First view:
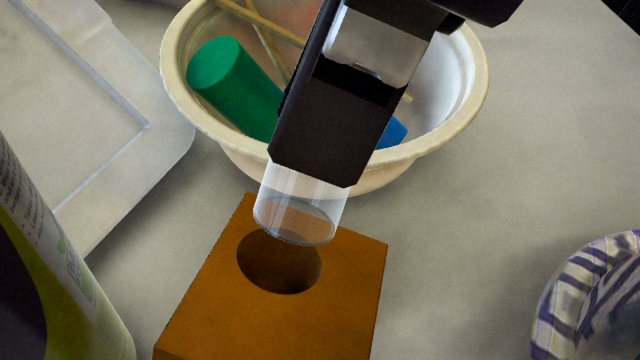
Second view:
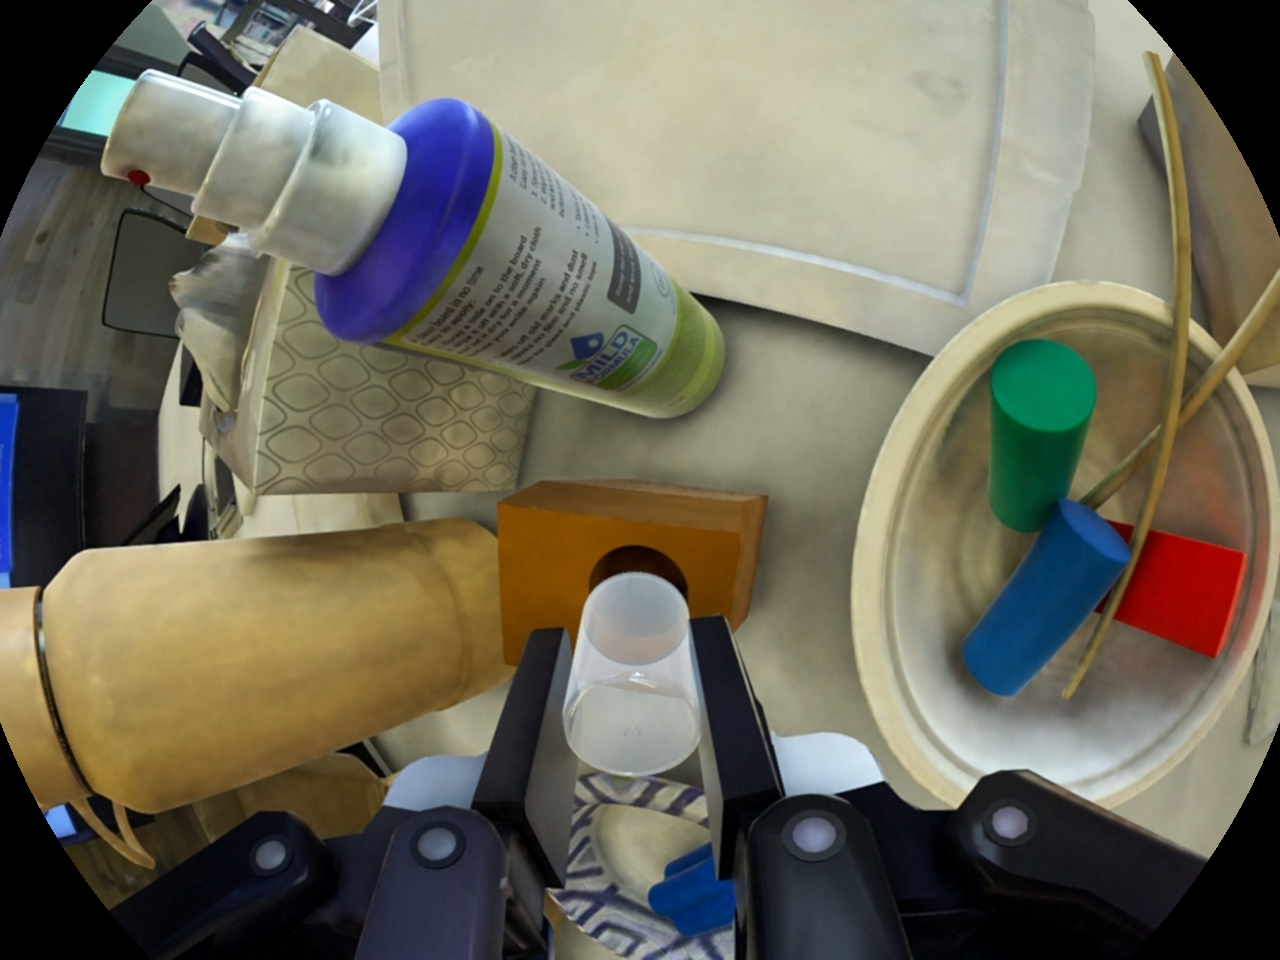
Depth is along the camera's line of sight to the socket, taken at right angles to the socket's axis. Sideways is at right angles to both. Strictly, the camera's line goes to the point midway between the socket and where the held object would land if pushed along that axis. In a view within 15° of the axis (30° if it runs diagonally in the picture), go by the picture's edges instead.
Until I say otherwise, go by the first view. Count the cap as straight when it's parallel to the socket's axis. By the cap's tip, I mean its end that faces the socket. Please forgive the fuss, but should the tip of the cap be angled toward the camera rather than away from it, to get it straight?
No

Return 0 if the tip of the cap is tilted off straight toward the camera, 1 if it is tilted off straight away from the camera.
0

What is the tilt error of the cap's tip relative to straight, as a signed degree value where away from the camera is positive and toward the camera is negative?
-11.1°

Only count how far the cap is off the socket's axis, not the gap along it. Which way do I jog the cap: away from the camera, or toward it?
toward

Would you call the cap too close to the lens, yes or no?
No
